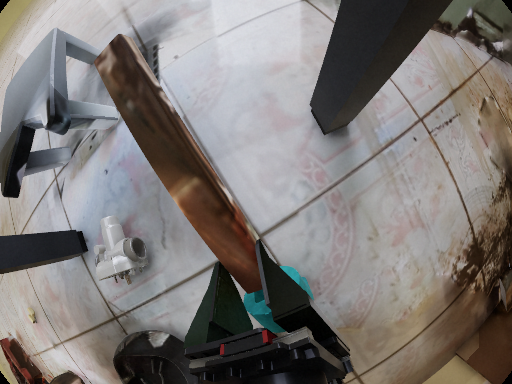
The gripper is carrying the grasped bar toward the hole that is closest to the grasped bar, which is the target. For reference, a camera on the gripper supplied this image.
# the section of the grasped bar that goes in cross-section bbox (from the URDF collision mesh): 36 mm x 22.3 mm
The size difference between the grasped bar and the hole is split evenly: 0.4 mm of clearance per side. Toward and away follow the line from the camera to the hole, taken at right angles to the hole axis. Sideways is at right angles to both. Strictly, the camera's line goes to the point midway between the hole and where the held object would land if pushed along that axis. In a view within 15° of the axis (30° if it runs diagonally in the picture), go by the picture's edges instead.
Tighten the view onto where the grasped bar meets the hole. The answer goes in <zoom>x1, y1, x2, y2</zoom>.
<zoom>160, 140, 370, 350</zoom>
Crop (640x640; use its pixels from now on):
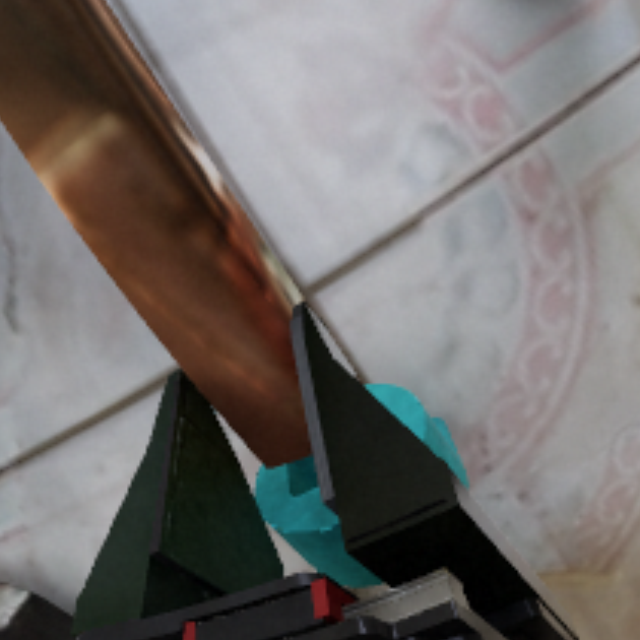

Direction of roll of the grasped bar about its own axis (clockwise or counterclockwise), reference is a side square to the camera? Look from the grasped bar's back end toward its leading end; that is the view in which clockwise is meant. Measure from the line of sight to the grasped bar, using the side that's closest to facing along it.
Clockwise

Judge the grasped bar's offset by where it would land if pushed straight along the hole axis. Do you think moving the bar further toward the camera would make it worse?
Yes

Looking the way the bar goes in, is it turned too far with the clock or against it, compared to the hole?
With it

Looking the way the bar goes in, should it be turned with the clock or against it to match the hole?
Against it

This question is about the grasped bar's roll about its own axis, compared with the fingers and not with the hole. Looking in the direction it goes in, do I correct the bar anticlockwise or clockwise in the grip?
anticlockwise
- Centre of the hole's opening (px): x=335, y=452
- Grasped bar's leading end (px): x=317, y=429
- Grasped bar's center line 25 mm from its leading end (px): x=273, y=374
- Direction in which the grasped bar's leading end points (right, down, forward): [0.52, 0.82, 0.25]
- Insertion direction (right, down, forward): [0.53, 0.81, 0.24]
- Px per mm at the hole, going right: 3.0
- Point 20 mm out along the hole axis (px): x=303, y=414
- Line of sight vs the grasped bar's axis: 55°
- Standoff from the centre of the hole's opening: 17.0 mm
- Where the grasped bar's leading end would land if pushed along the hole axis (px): x=344, y=462
